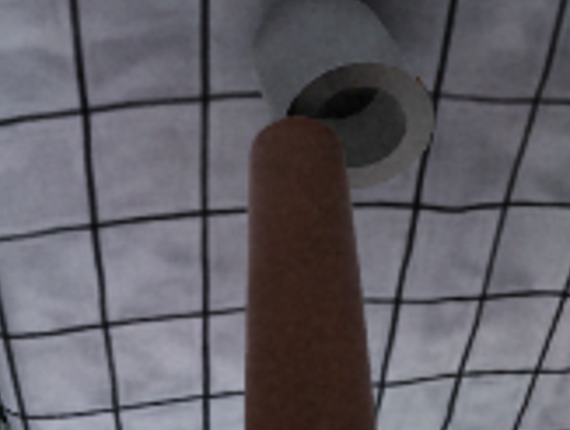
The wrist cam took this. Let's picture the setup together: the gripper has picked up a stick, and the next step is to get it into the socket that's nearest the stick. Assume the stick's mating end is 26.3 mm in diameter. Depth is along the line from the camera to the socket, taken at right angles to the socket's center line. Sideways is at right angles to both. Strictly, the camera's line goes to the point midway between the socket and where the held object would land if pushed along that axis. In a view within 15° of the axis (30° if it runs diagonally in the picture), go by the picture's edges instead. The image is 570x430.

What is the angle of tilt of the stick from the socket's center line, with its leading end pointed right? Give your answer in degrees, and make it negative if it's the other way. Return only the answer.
9
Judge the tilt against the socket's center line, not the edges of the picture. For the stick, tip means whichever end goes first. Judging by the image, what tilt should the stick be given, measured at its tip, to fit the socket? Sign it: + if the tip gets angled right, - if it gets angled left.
-9°
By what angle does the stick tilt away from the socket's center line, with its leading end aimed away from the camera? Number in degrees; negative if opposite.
4
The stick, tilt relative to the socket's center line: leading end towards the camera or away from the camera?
Away
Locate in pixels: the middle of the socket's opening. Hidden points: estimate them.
[359, 128]
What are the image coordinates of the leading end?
[296, 153]
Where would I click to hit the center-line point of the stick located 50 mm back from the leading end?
[300, 259]
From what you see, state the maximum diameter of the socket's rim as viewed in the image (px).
98 px
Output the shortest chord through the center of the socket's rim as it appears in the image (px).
79 px
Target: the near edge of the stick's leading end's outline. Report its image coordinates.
[279, 116]
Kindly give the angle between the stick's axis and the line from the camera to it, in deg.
31 degrees
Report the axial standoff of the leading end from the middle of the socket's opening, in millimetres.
2.7 mm
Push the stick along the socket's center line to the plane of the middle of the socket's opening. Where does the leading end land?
[294, 148]
